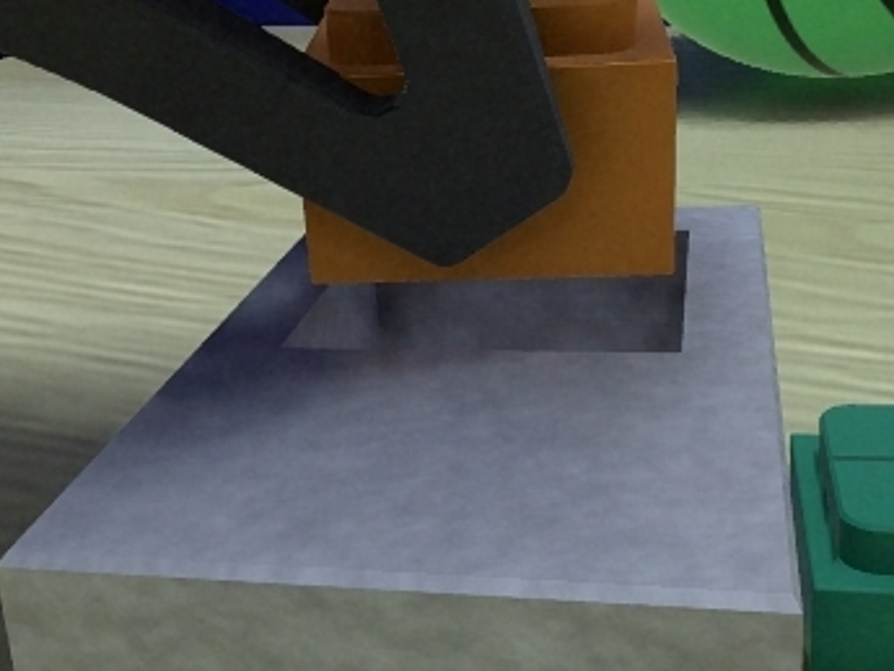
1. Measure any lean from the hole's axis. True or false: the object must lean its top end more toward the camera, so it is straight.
False
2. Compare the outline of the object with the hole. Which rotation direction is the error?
Counterclockwise
